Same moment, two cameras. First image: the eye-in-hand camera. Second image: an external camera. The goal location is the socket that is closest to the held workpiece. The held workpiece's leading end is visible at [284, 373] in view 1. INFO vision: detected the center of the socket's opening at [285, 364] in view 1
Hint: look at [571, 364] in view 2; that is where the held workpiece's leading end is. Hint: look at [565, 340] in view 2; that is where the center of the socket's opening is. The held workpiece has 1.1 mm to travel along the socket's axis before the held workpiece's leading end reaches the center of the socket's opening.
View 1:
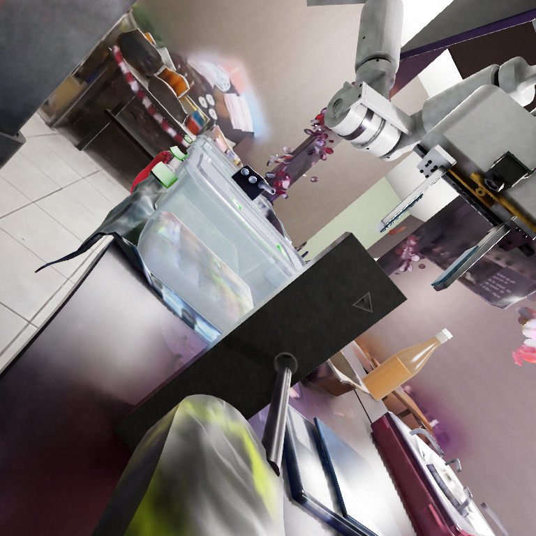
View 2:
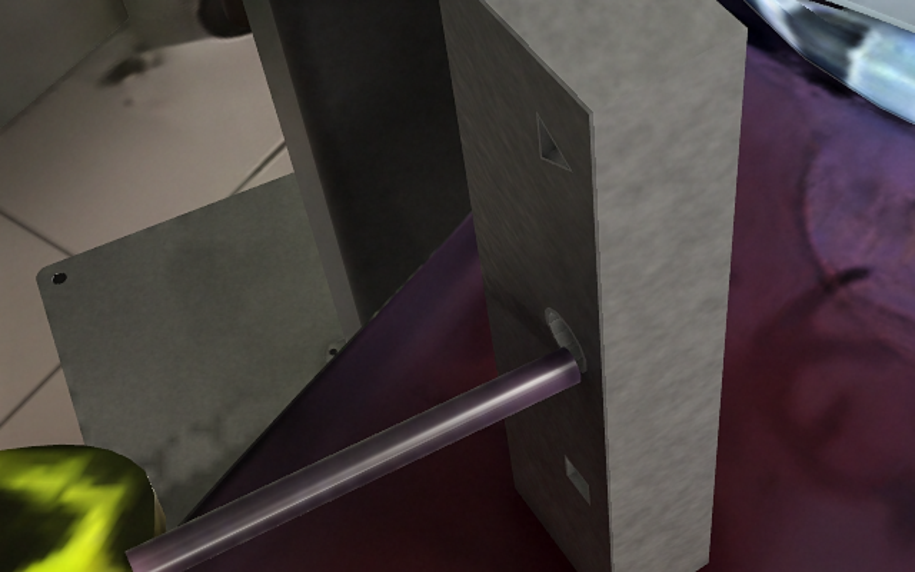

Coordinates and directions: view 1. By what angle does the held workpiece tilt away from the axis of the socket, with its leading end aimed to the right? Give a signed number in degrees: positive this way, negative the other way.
0
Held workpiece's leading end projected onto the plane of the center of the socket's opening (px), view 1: [284, 372]
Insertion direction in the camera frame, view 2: [0.85, -0.48, 0.24]
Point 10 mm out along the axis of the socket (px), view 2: [523, 365]
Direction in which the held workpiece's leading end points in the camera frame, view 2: [0.87, -0.42, 0.26]
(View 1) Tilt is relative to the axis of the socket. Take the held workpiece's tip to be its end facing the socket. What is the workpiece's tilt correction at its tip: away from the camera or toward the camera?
The tip needs 4° toward the camera.
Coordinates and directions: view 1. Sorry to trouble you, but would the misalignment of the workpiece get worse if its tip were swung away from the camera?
Yes
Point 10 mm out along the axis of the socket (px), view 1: [284, 371]
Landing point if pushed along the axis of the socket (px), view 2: [576, 361]
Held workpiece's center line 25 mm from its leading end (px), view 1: [282, 391]
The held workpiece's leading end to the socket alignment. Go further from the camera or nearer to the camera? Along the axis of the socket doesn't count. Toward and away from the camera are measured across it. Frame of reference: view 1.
Nearer
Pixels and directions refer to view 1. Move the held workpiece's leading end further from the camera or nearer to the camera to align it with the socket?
Nearer
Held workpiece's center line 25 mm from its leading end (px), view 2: [461, 420]
